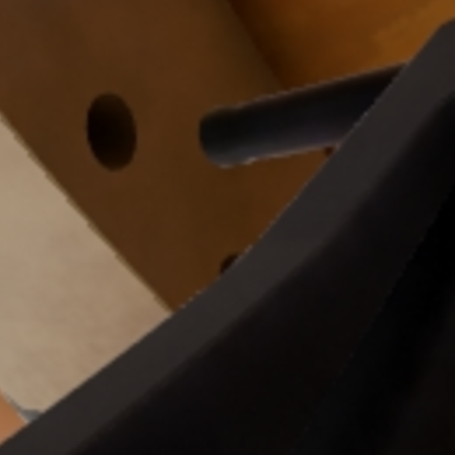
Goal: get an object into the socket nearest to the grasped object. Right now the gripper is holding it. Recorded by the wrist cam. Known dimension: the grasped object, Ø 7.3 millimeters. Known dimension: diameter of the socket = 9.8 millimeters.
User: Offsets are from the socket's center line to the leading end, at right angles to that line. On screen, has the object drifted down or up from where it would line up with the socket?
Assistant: Down

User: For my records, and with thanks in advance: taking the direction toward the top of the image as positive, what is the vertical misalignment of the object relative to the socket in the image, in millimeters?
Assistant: -2.1 mm

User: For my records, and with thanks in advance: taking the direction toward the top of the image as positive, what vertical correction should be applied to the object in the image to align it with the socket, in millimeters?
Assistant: +2.1 mm

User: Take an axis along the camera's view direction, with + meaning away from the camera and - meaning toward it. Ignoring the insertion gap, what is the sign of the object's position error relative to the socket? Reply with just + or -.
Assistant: +

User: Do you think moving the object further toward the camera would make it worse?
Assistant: No

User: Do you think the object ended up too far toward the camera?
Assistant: No

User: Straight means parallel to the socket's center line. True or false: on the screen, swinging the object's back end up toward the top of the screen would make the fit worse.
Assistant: True

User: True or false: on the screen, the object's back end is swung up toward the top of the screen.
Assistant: True

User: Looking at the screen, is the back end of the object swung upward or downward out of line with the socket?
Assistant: upward

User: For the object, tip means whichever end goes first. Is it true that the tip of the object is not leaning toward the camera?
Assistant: Yes
